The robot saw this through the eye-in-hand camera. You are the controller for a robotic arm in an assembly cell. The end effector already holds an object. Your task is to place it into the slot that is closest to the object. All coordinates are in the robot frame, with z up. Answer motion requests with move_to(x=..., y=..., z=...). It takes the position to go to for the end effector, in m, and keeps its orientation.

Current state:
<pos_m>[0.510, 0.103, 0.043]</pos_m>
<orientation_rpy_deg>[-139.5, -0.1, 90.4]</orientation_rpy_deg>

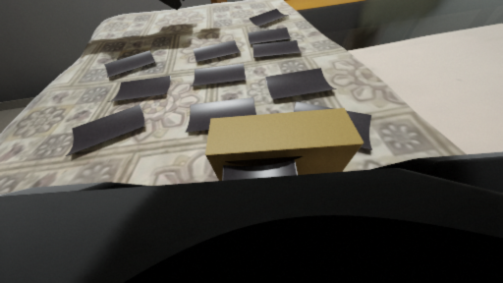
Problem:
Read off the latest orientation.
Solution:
[-139.5, -0.1, 90.4]
